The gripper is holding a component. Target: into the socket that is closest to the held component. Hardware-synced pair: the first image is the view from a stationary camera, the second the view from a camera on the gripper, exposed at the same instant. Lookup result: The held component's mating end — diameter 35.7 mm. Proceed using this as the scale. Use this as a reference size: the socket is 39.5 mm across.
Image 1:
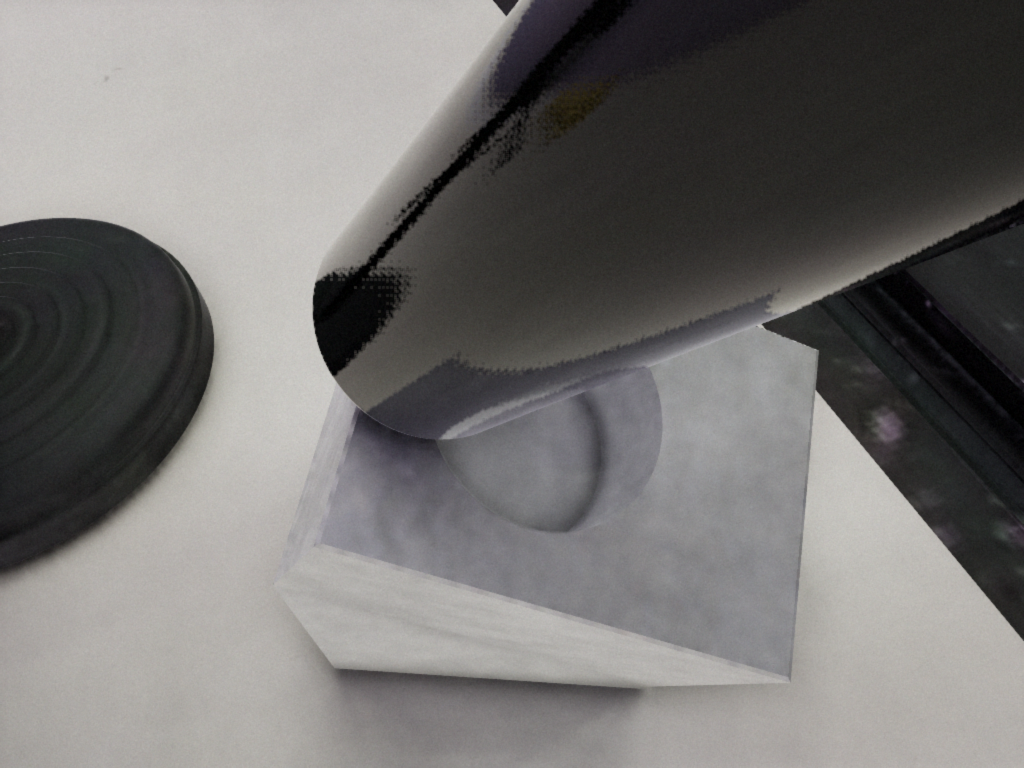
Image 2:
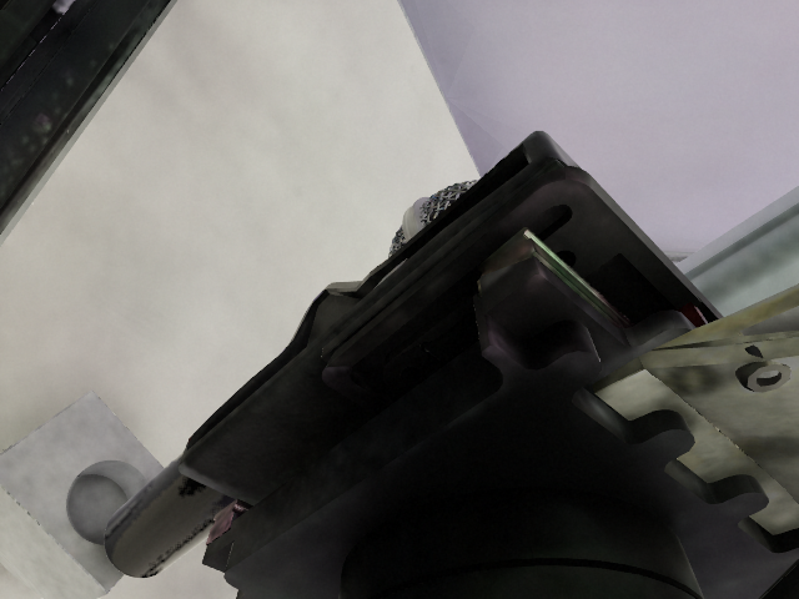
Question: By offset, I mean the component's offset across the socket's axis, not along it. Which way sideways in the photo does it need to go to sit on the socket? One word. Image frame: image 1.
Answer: right
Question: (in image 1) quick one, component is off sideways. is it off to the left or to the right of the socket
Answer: to the left
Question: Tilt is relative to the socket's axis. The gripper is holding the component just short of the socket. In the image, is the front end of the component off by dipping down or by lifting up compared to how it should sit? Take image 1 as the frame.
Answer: up
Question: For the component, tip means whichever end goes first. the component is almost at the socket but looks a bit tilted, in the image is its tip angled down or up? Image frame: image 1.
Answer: its tip is angled up.
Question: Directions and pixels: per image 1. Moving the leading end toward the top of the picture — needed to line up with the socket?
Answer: No
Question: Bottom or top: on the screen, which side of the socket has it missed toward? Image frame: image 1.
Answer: top
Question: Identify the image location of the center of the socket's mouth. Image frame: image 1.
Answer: (550, 405)
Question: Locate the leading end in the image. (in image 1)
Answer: (429, 321)
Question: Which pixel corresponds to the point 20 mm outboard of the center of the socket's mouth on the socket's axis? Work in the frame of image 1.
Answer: (607, 363)
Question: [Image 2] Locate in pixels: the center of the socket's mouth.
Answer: (111, 501)
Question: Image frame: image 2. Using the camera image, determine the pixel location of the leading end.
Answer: (141, 539)
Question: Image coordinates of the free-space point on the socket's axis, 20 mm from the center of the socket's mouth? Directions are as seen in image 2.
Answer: (131, 488)
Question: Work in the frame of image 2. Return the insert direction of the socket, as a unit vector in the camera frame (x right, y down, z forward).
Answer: [-0.73, 0.47, 0.50]
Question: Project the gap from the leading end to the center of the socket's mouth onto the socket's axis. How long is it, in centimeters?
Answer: 0.5 cm
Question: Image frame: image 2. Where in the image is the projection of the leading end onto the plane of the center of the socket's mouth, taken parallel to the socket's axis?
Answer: (136, 541)
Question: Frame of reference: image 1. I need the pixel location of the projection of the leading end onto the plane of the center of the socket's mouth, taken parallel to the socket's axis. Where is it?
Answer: (421, 332)
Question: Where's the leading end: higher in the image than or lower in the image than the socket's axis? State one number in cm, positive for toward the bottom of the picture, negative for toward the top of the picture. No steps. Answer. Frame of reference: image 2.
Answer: 2.3
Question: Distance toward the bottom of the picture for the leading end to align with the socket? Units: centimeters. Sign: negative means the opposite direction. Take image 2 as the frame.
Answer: -2.3
